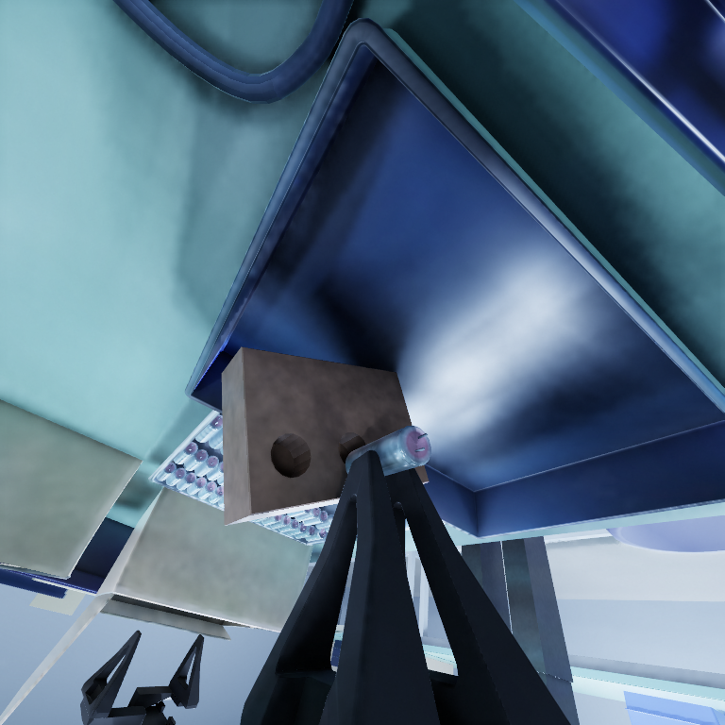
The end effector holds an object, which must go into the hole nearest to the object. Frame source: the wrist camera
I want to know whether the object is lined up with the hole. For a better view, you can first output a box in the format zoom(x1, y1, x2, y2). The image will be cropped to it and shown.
zoom(290, 410, 440, 560)
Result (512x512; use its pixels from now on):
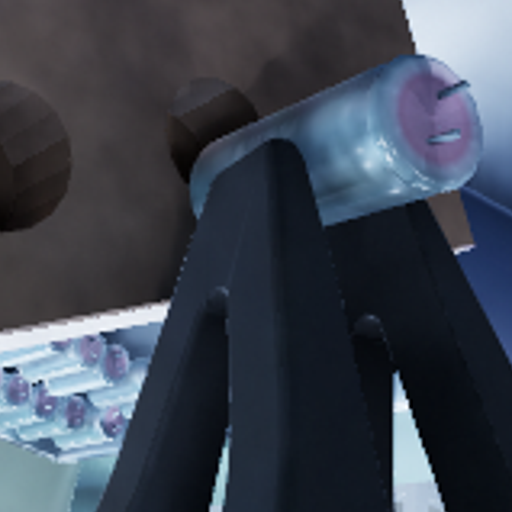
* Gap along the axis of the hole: 3.8 mm
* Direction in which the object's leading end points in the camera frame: [-0.50, 0.43, 0.75]
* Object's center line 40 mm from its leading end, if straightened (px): (470, 93)
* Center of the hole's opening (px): (219, 140)
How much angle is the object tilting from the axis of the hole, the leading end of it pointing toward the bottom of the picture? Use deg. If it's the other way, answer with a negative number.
-1
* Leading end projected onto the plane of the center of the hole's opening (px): (215, 200)
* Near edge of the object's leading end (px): (190, 213)
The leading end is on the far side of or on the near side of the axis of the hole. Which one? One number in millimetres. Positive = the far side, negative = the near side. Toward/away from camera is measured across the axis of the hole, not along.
-4.4
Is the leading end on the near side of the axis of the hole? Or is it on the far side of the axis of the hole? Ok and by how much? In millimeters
Near side, 4.4 mm
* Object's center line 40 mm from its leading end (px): (431, 119)
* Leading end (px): (233, 192)
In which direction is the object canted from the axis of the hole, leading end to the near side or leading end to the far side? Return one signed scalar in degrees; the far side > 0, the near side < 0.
10
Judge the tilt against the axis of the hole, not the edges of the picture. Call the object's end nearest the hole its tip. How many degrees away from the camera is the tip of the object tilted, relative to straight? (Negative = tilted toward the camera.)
10°
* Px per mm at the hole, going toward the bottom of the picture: 7.7
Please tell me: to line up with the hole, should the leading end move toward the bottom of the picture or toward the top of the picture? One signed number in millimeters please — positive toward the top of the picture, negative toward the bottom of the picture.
6.8
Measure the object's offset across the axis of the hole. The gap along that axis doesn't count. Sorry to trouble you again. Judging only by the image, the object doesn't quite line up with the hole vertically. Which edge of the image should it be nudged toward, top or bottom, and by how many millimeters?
Top, 6.8 mm
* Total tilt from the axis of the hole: 10°
